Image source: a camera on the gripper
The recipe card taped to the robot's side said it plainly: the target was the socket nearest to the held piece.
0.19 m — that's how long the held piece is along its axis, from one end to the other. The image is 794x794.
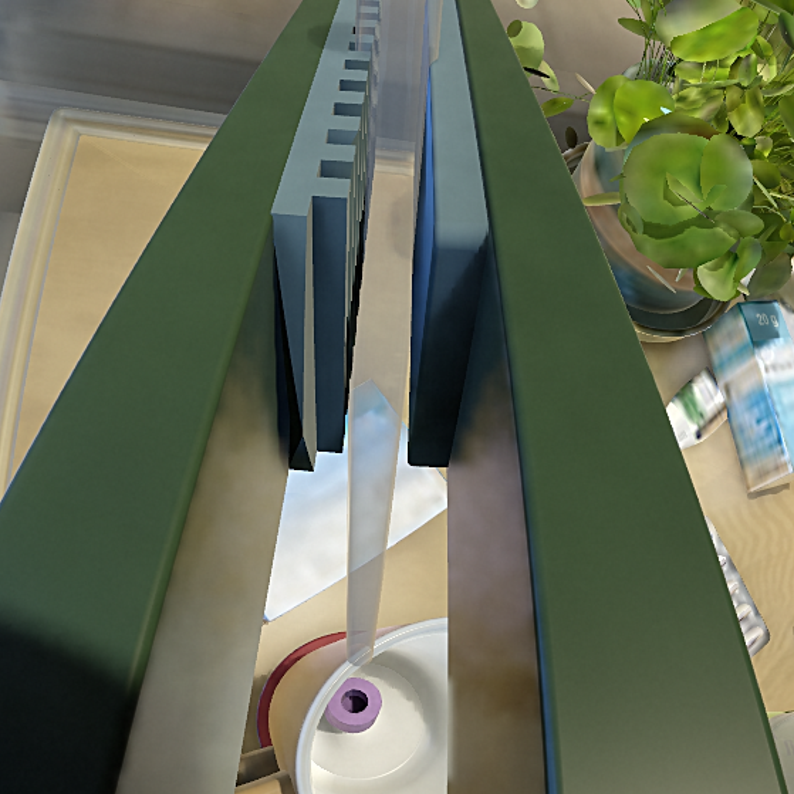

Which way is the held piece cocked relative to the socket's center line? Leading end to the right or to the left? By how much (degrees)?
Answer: 0°
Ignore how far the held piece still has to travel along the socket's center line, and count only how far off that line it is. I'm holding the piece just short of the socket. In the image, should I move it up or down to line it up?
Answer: down
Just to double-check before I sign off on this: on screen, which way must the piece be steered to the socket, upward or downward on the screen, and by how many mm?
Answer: Downward, 3.7 mm
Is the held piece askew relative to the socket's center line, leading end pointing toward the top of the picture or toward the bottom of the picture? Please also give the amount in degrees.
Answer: 4° down
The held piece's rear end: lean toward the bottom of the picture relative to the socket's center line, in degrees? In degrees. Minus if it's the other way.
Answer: -4
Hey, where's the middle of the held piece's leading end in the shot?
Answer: (359, 655)
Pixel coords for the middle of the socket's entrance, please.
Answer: (354, 701)
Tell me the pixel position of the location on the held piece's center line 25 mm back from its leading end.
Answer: (361, 630)
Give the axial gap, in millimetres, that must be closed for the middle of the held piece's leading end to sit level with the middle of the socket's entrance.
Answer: Hard to tell from nearly end-on: roughly 68 to 98 mm. A side view would help.
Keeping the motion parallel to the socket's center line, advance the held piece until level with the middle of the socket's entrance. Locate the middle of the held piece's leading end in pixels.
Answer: (355, 692)
